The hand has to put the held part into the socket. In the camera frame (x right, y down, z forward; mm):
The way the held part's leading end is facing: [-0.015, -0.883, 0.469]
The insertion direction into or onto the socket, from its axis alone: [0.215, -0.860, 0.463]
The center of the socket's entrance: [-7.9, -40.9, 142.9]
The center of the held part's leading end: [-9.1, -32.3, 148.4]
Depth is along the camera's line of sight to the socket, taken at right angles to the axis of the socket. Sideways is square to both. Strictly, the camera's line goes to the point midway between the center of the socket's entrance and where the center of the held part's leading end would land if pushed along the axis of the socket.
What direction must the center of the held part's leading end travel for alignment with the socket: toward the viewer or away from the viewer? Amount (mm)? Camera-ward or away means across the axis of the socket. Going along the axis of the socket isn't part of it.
Toward, 8.6 mm
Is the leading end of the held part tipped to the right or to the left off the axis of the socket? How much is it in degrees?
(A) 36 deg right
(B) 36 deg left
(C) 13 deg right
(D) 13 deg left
D
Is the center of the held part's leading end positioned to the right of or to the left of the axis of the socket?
Right
